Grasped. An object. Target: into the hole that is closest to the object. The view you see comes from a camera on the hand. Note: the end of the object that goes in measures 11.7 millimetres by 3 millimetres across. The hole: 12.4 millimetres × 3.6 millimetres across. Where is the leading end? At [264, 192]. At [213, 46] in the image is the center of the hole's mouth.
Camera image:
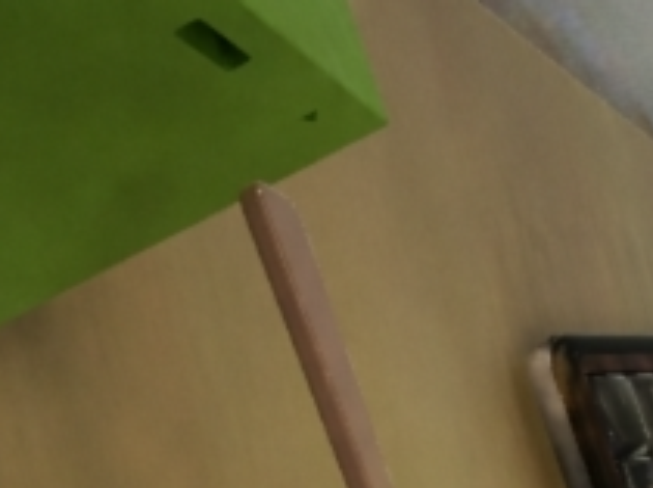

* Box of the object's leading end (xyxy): [231, 173, 295, 209]
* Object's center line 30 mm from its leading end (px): [355, 444]
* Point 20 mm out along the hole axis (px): [278, 224]
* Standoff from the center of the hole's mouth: 15 mm
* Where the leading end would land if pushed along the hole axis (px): [217, 61]
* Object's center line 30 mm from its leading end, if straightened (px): [355, 443]

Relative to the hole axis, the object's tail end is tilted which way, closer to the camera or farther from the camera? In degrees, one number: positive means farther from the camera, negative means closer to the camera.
+1

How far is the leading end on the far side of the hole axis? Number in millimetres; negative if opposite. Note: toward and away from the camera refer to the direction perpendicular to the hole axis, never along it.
+3
